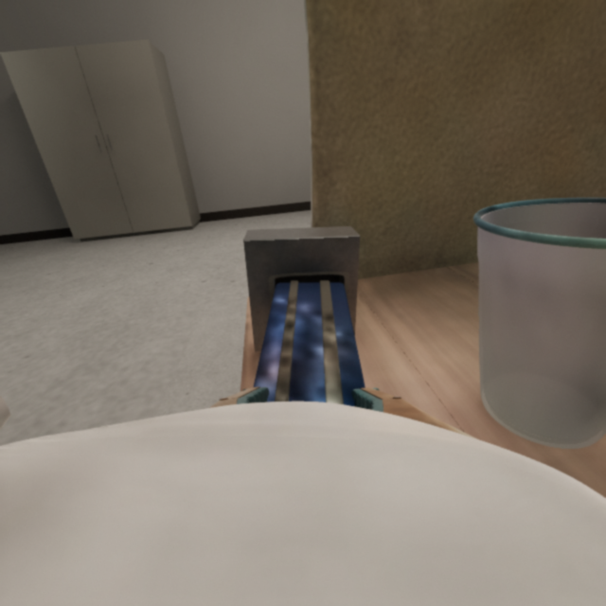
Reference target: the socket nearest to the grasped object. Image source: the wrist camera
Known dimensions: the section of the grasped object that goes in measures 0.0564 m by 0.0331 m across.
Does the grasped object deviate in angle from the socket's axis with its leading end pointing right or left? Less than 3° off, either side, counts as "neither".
right

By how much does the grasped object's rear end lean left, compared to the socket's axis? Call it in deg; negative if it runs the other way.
6

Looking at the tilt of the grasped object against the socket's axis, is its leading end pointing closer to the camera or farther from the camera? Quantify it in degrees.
closer, 3°

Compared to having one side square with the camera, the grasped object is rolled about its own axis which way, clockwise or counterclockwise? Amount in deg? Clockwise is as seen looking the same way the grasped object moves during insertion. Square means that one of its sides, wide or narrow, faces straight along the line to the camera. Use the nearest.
counterclockwise, 1°
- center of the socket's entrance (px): (309, 295)
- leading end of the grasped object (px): (310, 297)
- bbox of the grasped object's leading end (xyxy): [276, 280, 343, 314]
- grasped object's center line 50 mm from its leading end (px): (309, 330)
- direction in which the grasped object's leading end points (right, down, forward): [0.02, -0.48, 0.88]
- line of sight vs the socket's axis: 24°
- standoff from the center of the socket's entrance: 5 mm
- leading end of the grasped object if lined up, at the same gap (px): (310, 297)
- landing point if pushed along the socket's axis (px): (309, 295)
